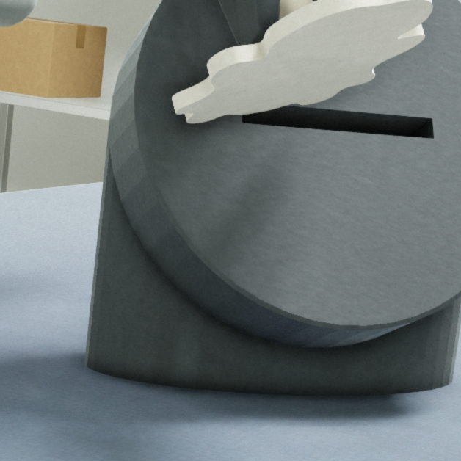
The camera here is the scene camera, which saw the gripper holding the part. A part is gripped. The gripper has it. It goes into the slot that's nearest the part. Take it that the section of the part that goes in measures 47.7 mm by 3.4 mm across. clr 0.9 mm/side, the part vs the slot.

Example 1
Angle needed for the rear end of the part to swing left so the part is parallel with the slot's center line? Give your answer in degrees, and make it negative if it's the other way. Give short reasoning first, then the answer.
Leading end at [253, 106]
50 mm back along its center line: [345, 27]
If it were straight, that would be at [344, 19]
The difference has a component of 0.6 px right
At about 4.79 px/mm, that's 0.6 / 4.79 = 0.1 mm
Its rear end leans asin(0.1 / 50) = 0° that way
So: 0

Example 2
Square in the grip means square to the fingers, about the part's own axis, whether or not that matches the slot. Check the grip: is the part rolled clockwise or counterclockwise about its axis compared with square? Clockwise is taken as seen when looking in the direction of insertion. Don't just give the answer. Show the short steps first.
Across its leading end, its midline runs from [251, 99] to [255, 113]
Square in the fingers, that would run from [253, 99] to [254, 113]
So it's rolled about 13° counterclockwise
So: counterclockwise

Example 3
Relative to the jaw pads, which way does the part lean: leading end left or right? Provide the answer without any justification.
left

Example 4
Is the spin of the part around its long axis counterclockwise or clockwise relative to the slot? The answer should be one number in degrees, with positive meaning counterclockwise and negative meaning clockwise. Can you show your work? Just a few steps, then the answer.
Across its leading end, its midline runs from [251, 99] to [255, 113]
Matched to the slot, that would run from [253, 99] to [253, 113]
So it's rolled about 14° counterclockwise
So: 14

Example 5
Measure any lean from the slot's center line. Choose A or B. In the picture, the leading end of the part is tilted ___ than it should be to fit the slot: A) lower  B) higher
B

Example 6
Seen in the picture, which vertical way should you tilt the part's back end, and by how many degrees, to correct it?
Up, 2°

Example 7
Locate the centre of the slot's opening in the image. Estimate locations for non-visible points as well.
[339, 120]

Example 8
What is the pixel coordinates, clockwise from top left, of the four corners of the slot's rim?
[241, 101], [432, 118], [433, 138], [242, 123]

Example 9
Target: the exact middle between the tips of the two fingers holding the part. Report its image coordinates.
[294, 51]

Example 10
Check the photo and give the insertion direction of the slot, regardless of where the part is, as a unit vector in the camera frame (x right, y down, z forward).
[-0.33, 0.25, 0.91]

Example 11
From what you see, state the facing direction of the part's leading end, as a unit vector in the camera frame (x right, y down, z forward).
[-0.33, 0.22, 0.92]

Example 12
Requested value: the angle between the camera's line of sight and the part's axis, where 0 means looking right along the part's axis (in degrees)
28°

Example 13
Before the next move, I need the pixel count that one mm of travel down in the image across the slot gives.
4.0

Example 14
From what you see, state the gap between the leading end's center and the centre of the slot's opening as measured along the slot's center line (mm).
7.0 mm

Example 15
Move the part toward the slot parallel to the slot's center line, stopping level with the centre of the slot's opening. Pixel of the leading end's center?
[243, 116]
